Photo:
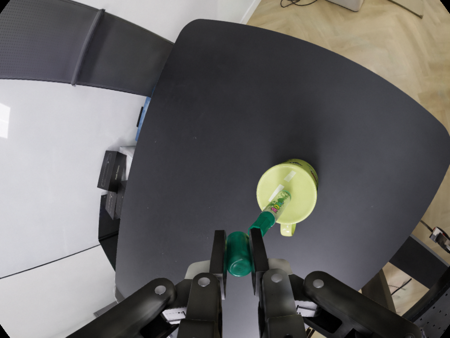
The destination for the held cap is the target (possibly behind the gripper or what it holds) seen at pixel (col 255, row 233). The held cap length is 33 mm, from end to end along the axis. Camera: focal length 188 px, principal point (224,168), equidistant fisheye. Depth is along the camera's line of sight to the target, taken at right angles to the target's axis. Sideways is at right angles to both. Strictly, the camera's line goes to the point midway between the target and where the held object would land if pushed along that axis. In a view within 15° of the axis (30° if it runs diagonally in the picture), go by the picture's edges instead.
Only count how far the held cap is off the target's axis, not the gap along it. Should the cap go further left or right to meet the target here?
right

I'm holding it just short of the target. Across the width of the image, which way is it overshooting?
To the left.

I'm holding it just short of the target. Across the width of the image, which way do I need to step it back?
To the right.

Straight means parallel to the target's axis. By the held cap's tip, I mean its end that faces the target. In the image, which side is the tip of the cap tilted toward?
Left

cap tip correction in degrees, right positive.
20

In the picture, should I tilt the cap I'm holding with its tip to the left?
No

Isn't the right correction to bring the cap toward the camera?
Yes

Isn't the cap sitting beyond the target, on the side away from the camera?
Yes

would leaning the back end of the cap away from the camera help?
yes
